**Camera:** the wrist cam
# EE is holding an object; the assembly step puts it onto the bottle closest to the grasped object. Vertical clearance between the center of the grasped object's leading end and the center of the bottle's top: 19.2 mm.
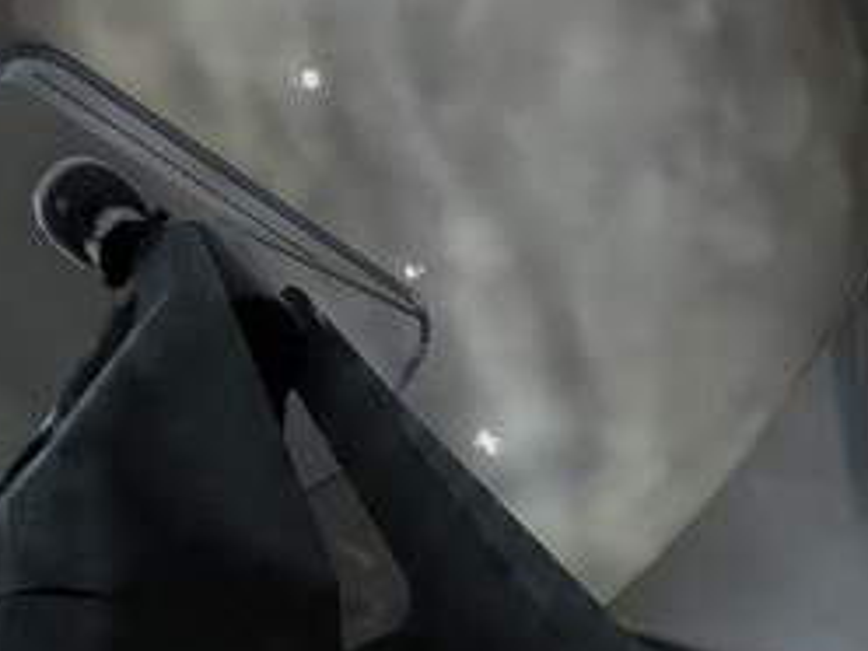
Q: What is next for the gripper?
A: Tilt the object's tail end 4° right and 3° up in the image, pivoting on its leading end. Shift the object 6 mm left. Then guide it straight on.
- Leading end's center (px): [184, 271]
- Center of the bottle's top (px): [132, 253]
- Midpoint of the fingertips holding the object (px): [220, 279]
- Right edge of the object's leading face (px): [234, 268]
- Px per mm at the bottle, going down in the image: 4.4
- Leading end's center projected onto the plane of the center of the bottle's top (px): [161, 252]
